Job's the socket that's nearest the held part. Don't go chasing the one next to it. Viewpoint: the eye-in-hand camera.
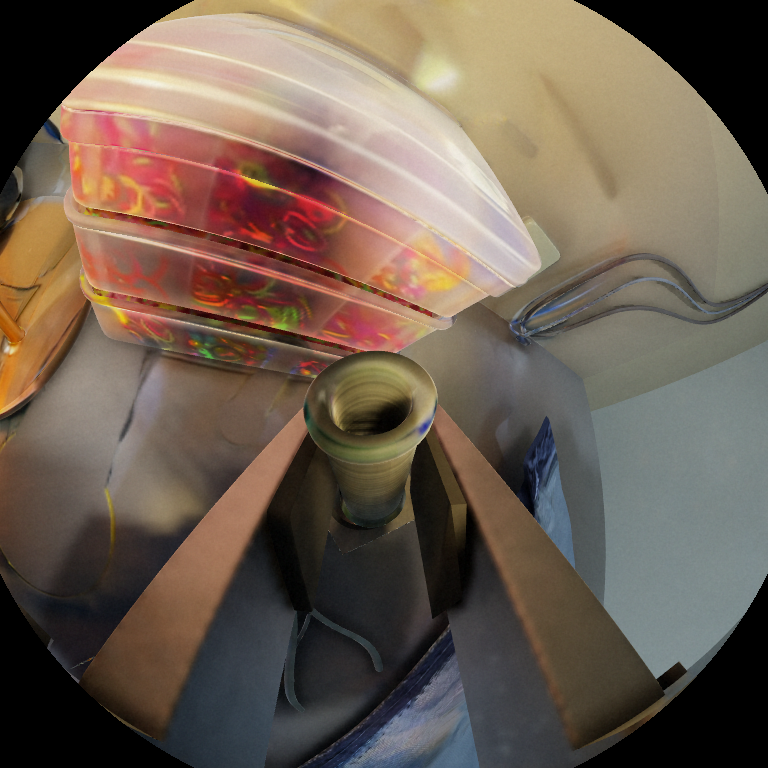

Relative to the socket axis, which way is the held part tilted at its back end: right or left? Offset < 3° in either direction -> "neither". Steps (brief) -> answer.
Leading end at (373, 497)
50 mm back along its center line: (363, 423)
If it were straight, that would be at (385, 544)
The difference has a component of 21.5 px left
At about 6.72 px/mm, that's 21.5 / 6.72 = 3.2 mm
Its back end leans asin(3.2 / 50) = 4° that way, so its leading end points right
So: Left
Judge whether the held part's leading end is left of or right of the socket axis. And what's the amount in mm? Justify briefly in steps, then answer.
Leading end at (373, 497), socket at (364, 496)
Gap along the axis ≈ 8.3 mm
Pushed straight in, it lands at (372, 494)
Its miss has a component of 8.2 px right
Scale that way ≈ 2.97 px/mm
Offset = 8.2 / 2.97 = 2.8 mm
So: Right, 2.8 mm
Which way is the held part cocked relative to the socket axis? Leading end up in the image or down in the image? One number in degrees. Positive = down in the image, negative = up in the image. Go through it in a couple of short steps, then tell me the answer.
Leading end at (373, 497)
50 mm back along its center line: (363, 423)
If it were straight, that would be at (385, 544)
The difference has a component of 119.9 px up in the image
At about 6.57 px/mm, that's 119.9 / 6.57 = 18.2 mm
Its back end leans asin(18.2 / 50) = 21° that way, so its leading end points down in the image
So: 21
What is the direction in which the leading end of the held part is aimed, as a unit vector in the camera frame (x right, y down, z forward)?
[0.00, 0.58, 0.82]
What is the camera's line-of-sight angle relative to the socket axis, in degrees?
8°
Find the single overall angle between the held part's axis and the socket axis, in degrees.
22°
